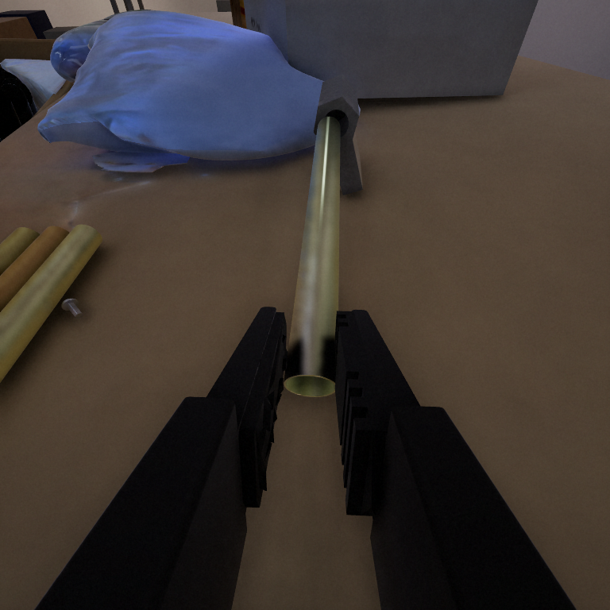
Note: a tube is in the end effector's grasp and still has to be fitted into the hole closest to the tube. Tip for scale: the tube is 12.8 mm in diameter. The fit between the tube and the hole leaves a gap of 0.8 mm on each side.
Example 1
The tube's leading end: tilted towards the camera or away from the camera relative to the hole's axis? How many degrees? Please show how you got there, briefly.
Leading end at (328, 129)
50 mm back along its center line: (325, 174)
If it were straight, that would be at (325, 168)
The difference has a component of 5.6 px away from the camera
At about 2.26 px/mm, that's 5.6 / 2.26 = 2.5 mm
Its tail end leans asin(2.5 / 50) = 3° that way, so its leading end points towards the camera
=> Towards, 3°

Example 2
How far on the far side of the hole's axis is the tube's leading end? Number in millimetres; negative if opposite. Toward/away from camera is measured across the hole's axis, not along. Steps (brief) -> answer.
Leading end at (328, 129), hole at (335, 124)
Gap along the axis ≈ 2.3 mm
Pushed straight in, it lands at (329, 127)
Its miss has a component of 3.5 px away from the camera
Scale that way ≈ 2.01 px/mm
Offset = 3.5 / 2.01 = 1.7 mm
=> 1.7

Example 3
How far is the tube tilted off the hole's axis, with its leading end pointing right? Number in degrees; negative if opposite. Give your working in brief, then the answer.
Leading end at (328, 129)
50 mm back along its center line: (325, 174)
If it were straight, that would be at (325, 168)
The difference has a component of 1.0 px right
At about 2.24 px/mm, that's 1.0 / 2.24 = 0.4 mm
Its tail end leans asin(0.4 / 50) = 0° that way
=> 0

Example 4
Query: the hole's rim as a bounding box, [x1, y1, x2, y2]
[322, 109, 348, 138]

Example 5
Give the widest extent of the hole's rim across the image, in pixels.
29 px

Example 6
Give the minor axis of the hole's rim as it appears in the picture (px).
26 px

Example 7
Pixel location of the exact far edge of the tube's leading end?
(328, 141)

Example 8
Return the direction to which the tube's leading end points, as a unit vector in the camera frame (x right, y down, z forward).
[0.08, -0.78, 0.62]

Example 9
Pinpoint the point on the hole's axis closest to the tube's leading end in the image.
(335, 126)
